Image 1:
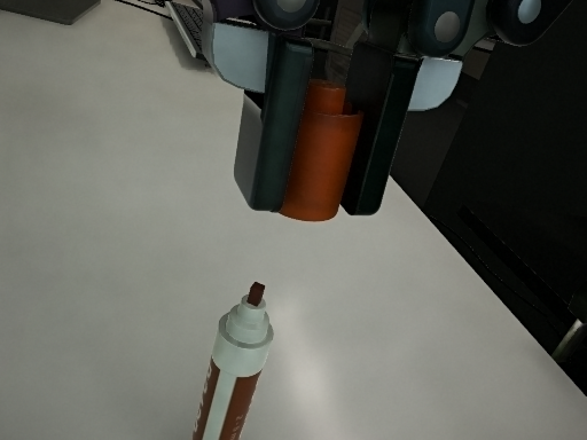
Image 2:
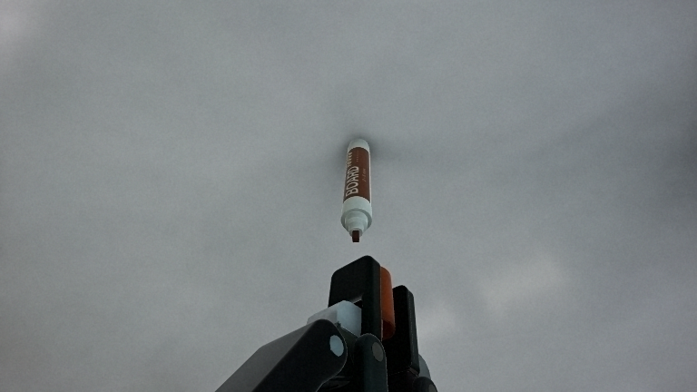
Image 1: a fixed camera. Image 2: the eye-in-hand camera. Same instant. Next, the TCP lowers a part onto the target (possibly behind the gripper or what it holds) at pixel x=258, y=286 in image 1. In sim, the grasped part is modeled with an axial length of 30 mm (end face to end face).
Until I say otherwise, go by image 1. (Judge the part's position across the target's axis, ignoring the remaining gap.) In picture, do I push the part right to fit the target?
No
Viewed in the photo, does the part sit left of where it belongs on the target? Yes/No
No
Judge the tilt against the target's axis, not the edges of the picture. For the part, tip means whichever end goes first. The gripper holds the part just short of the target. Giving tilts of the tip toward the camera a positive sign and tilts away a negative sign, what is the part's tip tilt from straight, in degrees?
+2°
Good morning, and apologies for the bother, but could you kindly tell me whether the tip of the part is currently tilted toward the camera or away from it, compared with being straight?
Toward
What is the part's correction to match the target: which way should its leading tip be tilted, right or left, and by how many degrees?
Left, 5 degrees
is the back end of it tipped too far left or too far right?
left
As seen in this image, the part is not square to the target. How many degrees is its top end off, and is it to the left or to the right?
5 degrees, to the left
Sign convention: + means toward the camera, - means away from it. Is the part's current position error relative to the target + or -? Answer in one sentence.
The error is +.
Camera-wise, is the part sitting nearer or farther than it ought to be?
nearer
